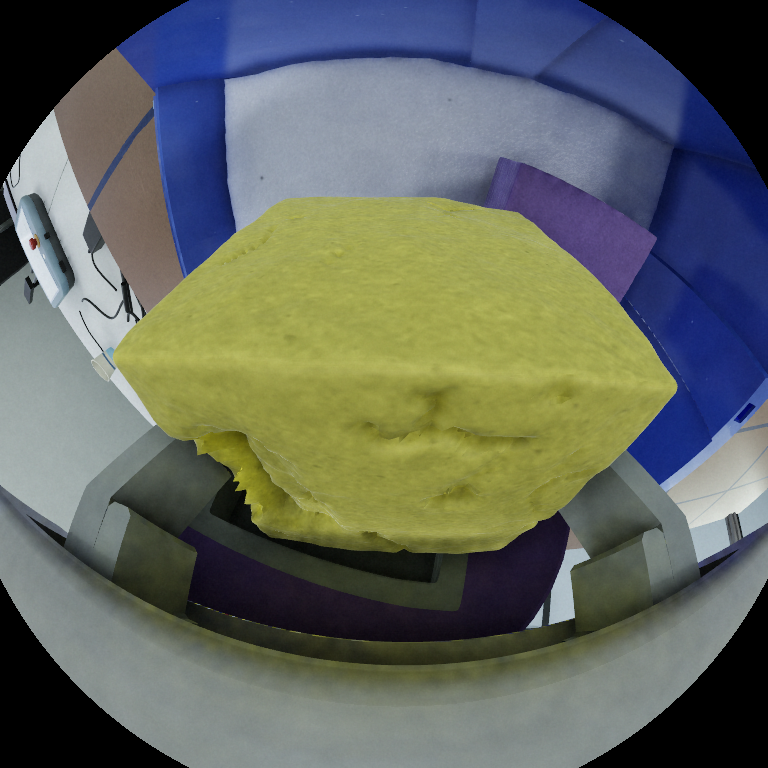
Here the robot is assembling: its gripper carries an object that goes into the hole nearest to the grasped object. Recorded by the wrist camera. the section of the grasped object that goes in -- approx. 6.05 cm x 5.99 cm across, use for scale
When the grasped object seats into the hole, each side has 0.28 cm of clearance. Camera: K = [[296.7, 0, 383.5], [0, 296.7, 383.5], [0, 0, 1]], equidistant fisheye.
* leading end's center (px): (389, 452)
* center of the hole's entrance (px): (345, 450)
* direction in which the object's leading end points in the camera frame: [-0.02, 0.69, 0.72]
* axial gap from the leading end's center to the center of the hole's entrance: 1.4 mm
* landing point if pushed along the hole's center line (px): (389, 454)
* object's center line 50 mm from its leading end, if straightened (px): (399, 297)

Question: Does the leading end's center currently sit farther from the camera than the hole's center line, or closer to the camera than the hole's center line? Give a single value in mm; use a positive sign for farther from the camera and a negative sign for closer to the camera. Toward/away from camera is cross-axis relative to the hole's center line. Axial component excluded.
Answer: -2.1

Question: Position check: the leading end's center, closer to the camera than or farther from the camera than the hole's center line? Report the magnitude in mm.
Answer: closer, 2.1 mm

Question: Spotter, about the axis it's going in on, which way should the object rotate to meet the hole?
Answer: Clockwise

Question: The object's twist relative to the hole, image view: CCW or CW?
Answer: CCW

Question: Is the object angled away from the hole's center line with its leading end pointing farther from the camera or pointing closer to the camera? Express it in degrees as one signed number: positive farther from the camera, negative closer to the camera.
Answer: 0.3

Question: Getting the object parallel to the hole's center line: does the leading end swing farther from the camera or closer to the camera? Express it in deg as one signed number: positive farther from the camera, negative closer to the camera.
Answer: -0.3

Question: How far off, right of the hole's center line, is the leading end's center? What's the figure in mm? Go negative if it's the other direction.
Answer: 12.9

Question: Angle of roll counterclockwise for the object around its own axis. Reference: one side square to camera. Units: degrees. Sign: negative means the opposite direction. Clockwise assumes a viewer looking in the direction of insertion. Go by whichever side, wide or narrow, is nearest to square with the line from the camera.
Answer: 1.4
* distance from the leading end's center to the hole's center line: 13.1 mm
